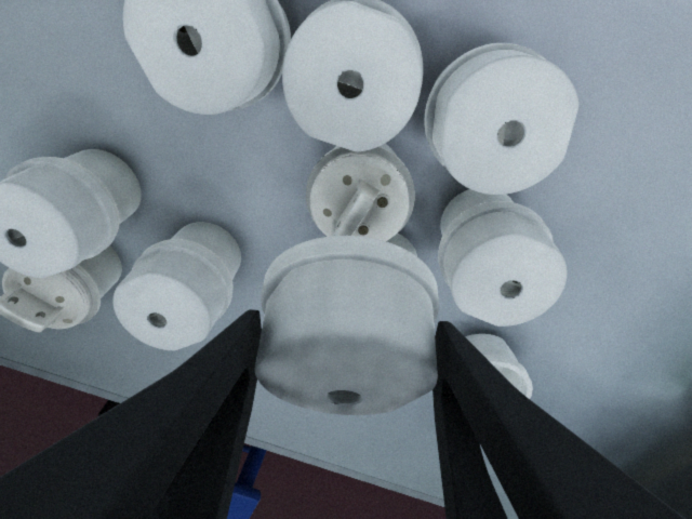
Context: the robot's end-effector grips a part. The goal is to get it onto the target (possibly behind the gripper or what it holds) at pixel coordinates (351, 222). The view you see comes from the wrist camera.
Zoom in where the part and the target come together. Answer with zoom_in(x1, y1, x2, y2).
zoom_in(140, 90, 480, 430)
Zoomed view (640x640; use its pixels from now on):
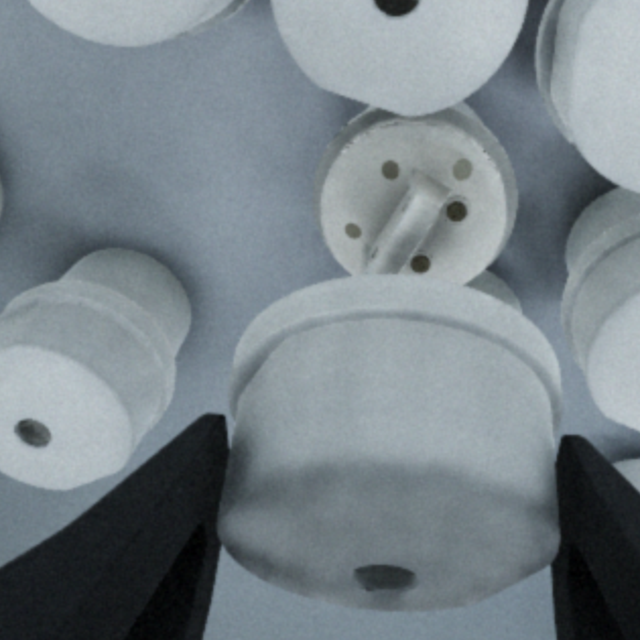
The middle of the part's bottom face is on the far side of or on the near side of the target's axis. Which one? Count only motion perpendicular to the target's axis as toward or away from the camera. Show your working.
Leading end at (395, 385), target at (397, 249)
Gap along the axis ≈ 45.3 mm
Pushed straight on, it lands at (409, 259)
Its miss has a component of 7.9 px to the far side
Scale that way ≈ 4.35 px/mm
Offset = 7.9 / 4.35 = 1.8 mm
So: Far side
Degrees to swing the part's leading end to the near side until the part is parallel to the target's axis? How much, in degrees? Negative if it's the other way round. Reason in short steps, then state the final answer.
If it were straight, the part would be seen about 36° from end-on
It's seen about 54° from end-on
Its tail end leans 54 - 36 = 18° to the far side, so its leading end points to the near side
So: -18
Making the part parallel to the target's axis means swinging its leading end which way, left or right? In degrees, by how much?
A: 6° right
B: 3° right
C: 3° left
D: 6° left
B
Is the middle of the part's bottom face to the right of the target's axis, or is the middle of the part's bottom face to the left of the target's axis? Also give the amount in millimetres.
2.7 mm right
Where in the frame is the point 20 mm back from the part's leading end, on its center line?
(388, 501)
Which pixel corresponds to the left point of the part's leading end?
(234, 371)
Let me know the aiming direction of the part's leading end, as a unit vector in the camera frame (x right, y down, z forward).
[0.05, -0.75, 0.66]
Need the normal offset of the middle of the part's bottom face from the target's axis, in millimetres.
3.2
